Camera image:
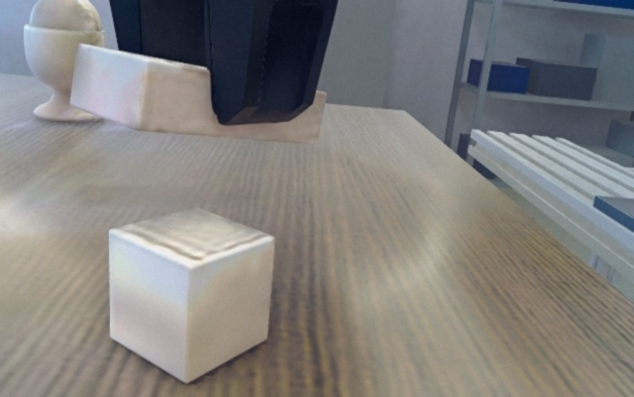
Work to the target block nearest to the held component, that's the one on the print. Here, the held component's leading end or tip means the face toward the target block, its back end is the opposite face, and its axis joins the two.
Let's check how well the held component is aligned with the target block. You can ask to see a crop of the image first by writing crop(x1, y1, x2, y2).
crop(30, 0, 370, 340)
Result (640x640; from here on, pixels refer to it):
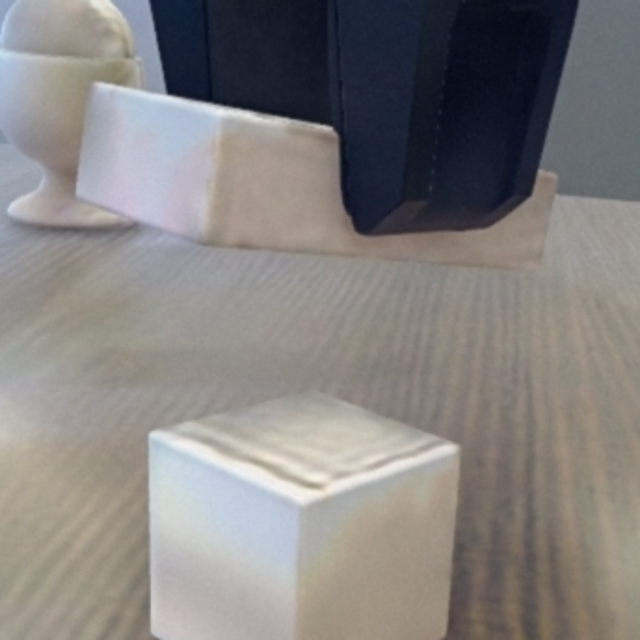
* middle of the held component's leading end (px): [328, 240]
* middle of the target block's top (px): [309, 437]
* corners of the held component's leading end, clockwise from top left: [72, 200], [412, 235], [541, 273], [201, 247]
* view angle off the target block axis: 69 degrees
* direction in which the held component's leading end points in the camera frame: [-0.20, 0.96, 0.19]
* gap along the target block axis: 21.9 mm
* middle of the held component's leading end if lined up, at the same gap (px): [316, 269]
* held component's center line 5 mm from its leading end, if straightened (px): [329, 204]
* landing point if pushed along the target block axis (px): [321, 390]
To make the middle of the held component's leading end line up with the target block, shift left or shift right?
left
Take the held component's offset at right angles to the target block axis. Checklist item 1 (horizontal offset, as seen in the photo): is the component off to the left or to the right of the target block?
Right
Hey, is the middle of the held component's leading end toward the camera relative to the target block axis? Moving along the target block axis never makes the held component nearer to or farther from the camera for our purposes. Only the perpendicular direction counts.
no
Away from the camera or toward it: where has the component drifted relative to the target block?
Away from it
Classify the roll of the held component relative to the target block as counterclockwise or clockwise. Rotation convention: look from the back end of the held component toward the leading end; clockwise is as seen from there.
clockwise
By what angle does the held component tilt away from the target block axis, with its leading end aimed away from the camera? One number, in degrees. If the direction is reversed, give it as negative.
-5
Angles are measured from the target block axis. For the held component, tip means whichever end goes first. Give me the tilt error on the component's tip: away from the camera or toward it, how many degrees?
Toward the camera, 5°
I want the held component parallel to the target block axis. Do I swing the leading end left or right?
right
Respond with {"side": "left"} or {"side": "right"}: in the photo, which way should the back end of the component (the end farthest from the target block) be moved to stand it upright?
{"side": "left"}
